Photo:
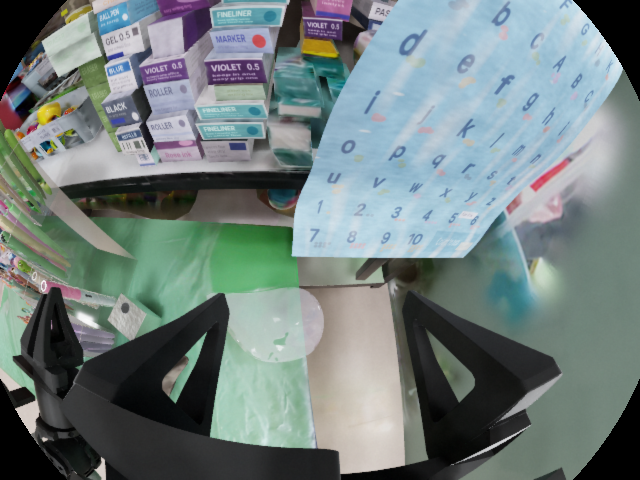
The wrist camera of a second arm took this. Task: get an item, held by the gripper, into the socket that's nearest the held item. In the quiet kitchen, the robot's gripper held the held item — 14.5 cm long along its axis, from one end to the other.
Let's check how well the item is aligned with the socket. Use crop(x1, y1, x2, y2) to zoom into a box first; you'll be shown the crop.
crop(50, 250, 150, 350)
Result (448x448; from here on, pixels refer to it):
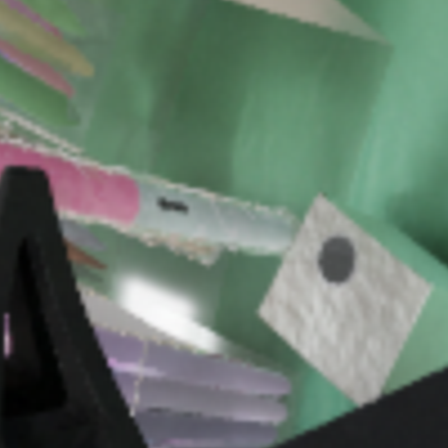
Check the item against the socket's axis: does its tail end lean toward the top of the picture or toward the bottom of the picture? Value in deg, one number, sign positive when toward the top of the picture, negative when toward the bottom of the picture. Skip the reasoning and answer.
-6.6
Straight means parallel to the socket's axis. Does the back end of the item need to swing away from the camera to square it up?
Yes
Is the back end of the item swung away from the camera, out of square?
No
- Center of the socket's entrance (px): (336, 259)
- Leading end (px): (285, 234)
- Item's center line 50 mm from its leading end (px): (191, 215)
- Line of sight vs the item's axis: 37.8°
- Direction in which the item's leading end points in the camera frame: [-0.18, 0.32, 0.93]
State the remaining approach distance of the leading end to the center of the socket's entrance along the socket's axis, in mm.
Unclear from this far: about 10 to 53 mm. A closer look would help.
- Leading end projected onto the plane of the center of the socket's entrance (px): (336, 254)
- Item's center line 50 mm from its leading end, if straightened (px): (191, 194)
